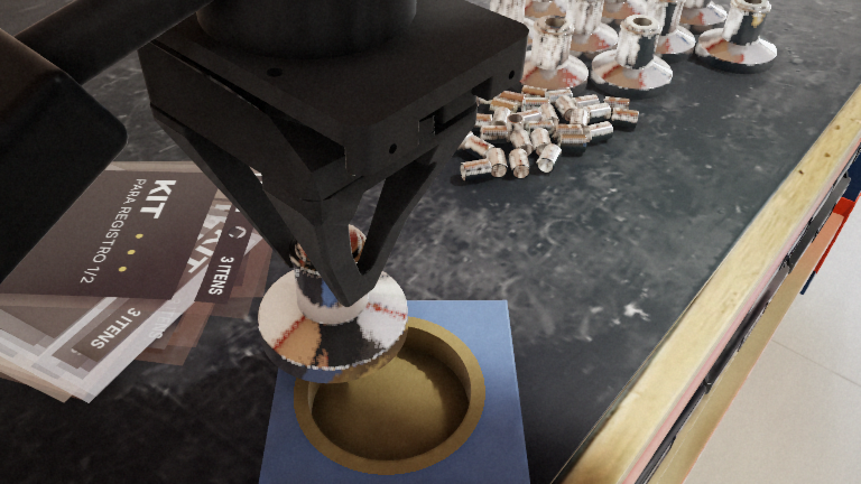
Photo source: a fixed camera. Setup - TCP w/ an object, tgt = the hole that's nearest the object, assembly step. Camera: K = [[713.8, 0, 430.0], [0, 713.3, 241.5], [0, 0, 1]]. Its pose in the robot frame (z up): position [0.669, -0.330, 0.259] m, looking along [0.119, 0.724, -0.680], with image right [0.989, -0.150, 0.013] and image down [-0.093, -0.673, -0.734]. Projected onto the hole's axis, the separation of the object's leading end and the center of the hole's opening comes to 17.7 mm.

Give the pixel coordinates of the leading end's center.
(334, 324)
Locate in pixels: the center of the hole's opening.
(389, 387)
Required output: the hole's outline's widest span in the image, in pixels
163
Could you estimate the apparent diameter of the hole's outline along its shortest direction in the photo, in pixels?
135
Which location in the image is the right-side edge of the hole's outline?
(469, 378)
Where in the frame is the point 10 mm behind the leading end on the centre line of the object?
(333, 306)
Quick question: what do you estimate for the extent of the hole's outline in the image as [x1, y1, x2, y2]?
[308, 325, 470, 460]
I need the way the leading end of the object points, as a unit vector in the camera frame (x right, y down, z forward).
[-0.04, 0.75, 0.66]
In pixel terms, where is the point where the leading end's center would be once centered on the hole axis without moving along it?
(388, 358)
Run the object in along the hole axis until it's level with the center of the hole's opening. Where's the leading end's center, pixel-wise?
(338, 352)
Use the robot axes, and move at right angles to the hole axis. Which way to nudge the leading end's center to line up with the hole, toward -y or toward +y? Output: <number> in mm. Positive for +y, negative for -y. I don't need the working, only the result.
-19.4
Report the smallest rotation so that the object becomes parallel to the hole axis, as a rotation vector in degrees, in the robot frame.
[1, -2, 0]
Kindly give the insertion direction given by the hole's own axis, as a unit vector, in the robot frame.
[0.00, 0.00, -1.00]
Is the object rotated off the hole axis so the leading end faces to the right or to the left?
Left
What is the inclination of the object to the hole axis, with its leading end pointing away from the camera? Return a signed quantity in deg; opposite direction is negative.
-1
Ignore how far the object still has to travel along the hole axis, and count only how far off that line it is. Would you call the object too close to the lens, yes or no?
No
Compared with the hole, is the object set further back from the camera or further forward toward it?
Further back
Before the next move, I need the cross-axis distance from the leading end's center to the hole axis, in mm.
27.0
